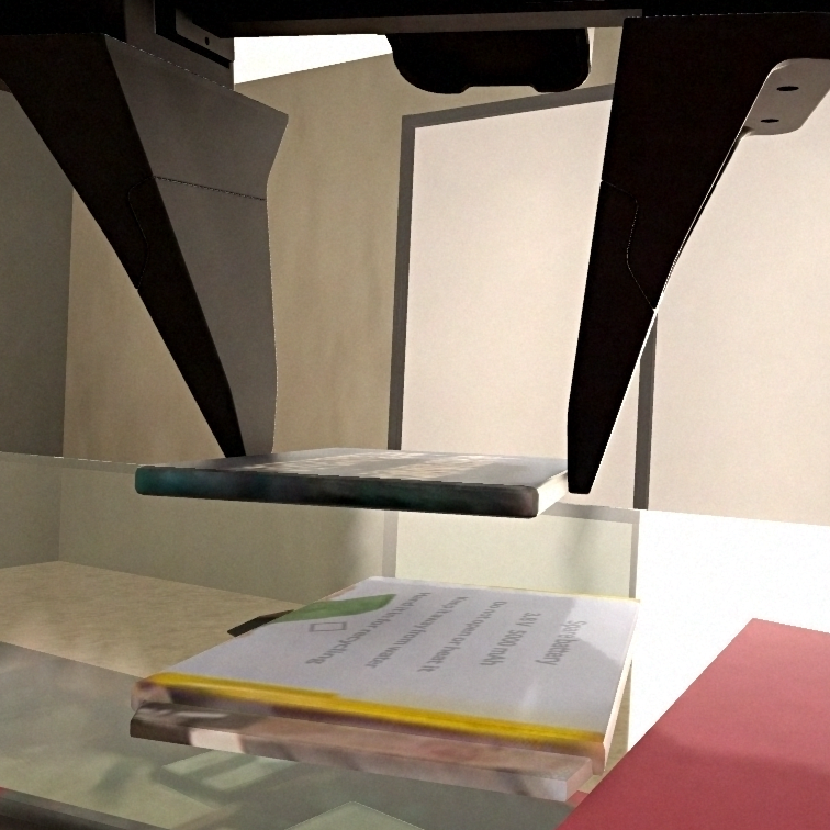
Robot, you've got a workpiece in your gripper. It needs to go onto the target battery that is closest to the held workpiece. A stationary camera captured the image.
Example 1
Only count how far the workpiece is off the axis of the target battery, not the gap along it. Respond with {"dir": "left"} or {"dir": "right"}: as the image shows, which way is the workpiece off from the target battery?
{"dir": "left"}
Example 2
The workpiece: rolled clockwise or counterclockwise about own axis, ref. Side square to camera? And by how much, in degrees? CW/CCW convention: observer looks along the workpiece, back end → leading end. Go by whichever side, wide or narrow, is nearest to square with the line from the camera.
17.8 deg clockwise
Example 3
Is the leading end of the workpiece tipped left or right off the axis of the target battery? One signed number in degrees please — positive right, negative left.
0.7
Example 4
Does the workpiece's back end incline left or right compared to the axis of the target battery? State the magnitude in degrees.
0.7 deg left
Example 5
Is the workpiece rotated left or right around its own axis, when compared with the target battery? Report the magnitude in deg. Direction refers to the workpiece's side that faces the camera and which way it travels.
1.2 deg right
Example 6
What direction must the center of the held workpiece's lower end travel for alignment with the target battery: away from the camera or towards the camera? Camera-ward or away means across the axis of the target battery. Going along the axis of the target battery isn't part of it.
towards
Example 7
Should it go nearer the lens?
Yes
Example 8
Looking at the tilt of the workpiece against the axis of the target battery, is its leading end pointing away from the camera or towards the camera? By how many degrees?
1.0 deg away
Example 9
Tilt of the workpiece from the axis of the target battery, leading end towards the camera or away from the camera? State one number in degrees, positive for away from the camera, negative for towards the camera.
1.0
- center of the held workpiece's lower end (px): (406, 485)
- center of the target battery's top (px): (450, 629)
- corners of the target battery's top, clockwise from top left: (126, 682), (370, 573), (646, 597), (611, 743)
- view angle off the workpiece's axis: 84.6 deg
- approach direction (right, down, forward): [-0.05, 1.00, 0.01]
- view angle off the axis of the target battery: 76.0 deg
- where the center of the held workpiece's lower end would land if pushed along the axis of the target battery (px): (401, 609)
